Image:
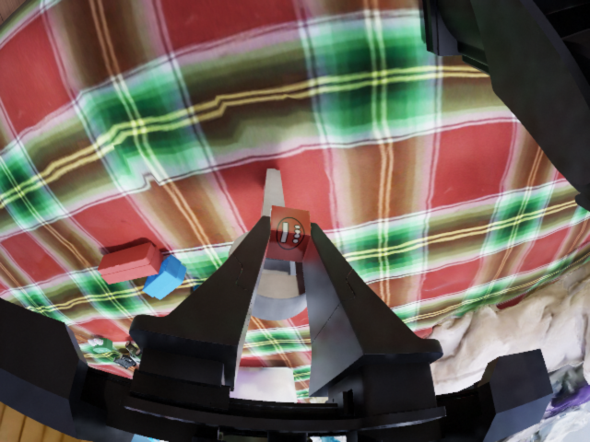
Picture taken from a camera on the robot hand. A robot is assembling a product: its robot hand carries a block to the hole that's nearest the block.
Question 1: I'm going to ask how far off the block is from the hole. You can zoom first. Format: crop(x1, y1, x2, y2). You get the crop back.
crop(230, 180, 330, 280)
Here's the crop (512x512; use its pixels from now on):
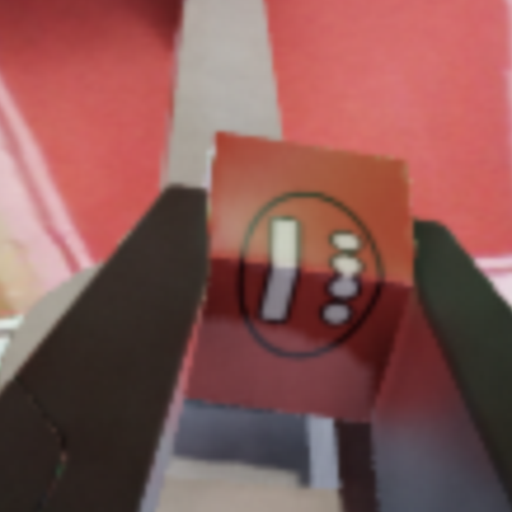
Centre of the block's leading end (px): (276, 345)
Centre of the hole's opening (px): (236, 407)
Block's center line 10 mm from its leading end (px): (296, 266)
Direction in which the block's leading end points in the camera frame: [-0.20, 0.75, 0.63]
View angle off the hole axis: 42.0°
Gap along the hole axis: 5.0 mm
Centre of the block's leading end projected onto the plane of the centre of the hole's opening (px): (267, 382)
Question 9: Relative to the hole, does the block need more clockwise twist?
No.
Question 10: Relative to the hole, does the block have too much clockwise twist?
Yes.
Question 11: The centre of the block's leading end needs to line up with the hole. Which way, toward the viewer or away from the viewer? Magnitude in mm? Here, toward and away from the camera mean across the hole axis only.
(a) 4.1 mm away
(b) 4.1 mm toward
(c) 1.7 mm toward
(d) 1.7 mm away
b
